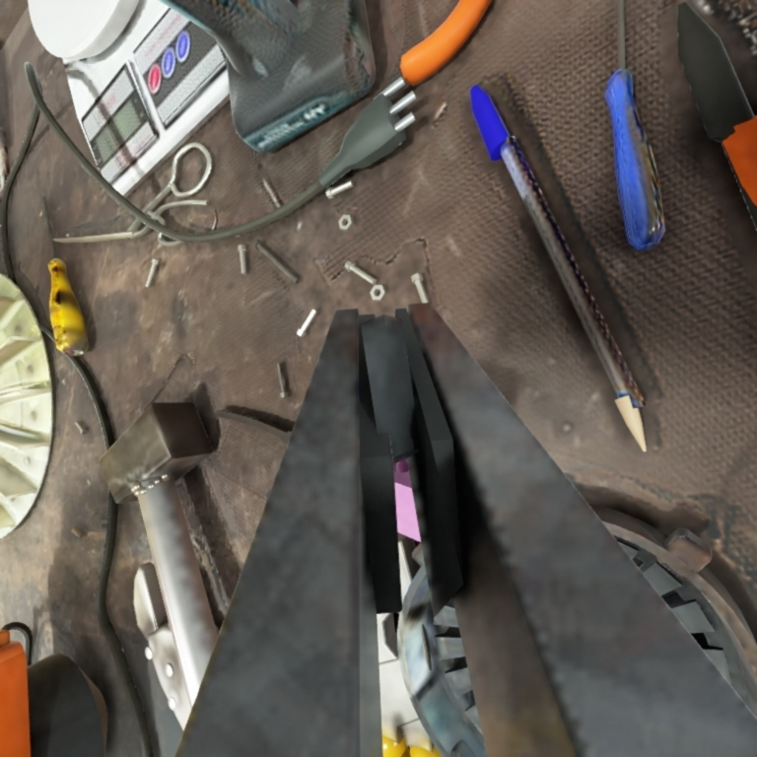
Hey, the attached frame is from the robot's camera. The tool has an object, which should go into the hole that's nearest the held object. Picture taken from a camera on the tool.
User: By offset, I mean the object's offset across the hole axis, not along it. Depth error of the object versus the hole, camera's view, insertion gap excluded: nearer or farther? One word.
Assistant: nearer
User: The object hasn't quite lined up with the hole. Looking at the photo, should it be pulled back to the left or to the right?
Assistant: It should be pulled back to the right.
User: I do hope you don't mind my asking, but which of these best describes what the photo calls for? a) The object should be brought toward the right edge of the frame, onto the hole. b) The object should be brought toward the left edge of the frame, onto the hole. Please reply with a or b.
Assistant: a
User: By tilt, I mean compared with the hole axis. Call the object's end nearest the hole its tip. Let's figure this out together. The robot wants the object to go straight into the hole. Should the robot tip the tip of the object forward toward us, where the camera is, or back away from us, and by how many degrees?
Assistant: Forward toward us, 26 degrees.
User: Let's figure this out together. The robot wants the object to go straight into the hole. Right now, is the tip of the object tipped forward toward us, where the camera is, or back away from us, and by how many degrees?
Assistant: Back away from us, 26 degrees.
